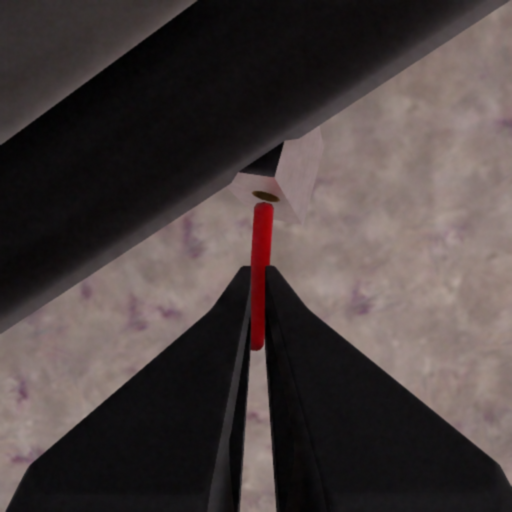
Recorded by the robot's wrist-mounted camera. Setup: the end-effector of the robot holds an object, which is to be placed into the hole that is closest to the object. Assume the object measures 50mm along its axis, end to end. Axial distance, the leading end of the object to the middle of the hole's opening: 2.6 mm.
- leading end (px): (264, 202)
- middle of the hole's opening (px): (265, 196)
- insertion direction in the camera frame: [0.27, -0.96, 0.10]
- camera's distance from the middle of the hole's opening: 10.6 cm
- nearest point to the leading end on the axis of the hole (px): (263, 204)
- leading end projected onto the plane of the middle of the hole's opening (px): (266, 194)

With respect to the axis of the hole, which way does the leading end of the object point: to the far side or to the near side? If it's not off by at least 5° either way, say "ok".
near side

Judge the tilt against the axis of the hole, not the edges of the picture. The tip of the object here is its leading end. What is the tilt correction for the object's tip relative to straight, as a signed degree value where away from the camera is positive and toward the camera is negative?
+15°

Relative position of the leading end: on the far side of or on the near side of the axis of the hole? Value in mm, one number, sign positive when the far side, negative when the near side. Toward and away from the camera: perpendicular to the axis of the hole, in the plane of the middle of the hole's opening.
-2.9

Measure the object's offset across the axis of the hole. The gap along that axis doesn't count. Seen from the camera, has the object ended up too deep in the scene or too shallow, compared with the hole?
Too shallow

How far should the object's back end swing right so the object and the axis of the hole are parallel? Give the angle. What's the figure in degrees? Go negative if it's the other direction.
-12
